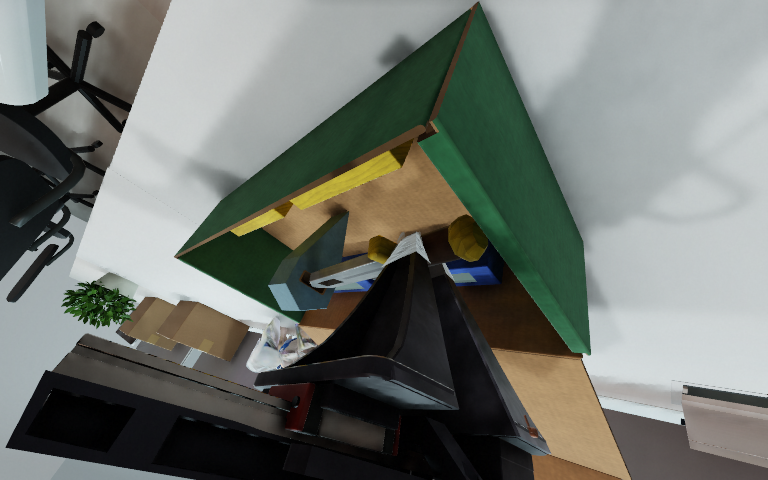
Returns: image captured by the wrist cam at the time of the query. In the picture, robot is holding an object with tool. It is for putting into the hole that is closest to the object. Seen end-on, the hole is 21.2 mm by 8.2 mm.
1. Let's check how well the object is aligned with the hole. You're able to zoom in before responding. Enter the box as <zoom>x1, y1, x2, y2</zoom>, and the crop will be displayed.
<zoom>250, 200, 380, 330</zoom>
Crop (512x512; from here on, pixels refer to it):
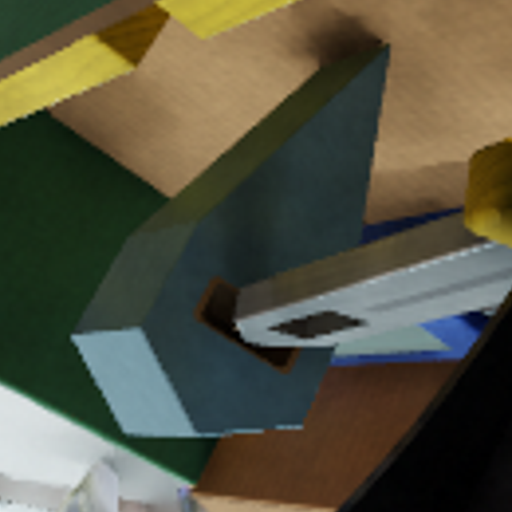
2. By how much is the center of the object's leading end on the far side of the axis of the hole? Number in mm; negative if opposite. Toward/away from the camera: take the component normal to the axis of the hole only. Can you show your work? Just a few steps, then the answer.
Leading end at [254, 325], hole at [251, 326]
Gap along the axis ≈ 1.8 mm
Pushed straight in, it lands at [249, 326]
Its miss has a component of 2.1 px closer to the camera
Scale that way ≈ 4.51 px/mm
Offset = 2.1 / 4.51 = 0.5 mm
Final answer: -0.5
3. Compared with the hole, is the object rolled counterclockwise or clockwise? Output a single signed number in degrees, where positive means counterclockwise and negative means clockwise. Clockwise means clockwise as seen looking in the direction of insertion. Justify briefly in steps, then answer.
Across its leading end, its midline runs from [251, 343] to [258, 308]
Matched to the hole, that would run from [247, 341] to [261, 310]
So it's rolled about 14° counterclockwise
Final answer: 14
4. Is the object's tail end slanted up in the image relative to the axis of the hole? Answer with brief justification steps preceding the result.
Leading end at [254, 325]
50 mm back along its center line: [408, 280]
If it were straight, that would be at [420, 310]
The difference has a component of 30.7 px up in the image
At about 6.18 px/mm, that's 30.7 / 6.18 = 5.0 mm
Its tail end leans asin(5.0 / 50) = 6° that way, so its leading end points down in the image
Final answer: yes
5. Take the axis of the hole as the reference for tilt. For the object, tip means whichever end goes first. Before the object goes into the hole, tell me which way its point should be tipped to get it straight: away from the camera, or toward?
Toward
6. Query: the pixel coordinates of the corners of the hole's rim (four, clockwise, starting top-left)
[218, 280], [300, 334], [283, 370], [199, 317]
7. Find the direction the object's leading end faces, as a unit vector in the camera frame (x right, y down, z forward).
[-0.67, 0.25, 0.69]
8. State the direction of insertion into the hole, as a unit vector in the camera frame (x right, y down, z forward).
[-0.71, 0.15, 0.69]
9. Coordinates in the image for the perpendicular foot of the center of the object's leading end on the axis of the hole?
[256, 325]
